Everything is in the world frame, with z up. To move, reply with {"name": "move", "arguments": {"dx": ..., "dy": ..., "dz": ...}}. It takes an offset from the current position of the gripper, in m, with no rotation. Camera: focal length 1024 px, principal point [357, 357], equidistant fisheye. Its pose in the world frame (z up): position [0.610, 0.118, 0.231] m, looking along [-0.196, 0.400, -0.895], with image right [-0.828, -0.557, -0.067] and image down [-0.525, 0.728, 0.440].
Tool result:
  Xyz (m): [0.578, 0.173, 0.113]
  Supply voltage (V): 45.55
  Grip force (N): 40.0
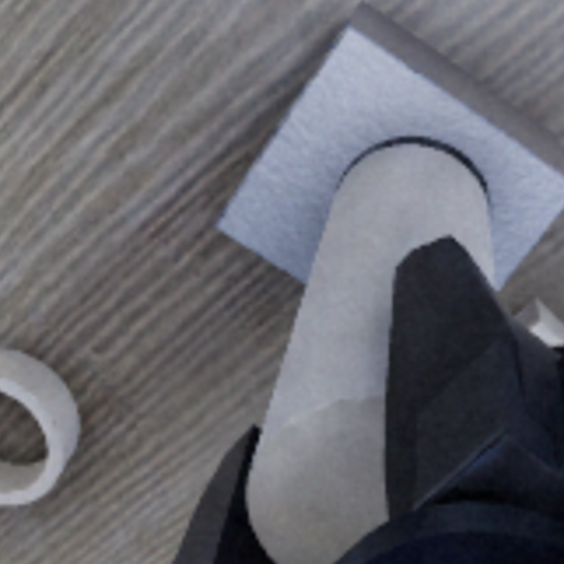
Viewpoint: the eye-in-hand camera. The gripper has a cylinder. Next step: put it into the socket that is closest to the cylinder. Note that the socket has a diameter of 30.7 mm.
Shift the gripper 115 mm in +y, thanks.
{"name": "move", "arguments": {"dx": 0.000, "dy": 0.115, "dz": 0.000}}

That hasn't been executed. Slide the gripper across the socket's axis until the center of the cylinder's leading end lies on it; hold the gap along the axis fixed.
{"name": "move", "arguments": {"dx": 0.000, "dy": 0.000, "dz": 0.000}}
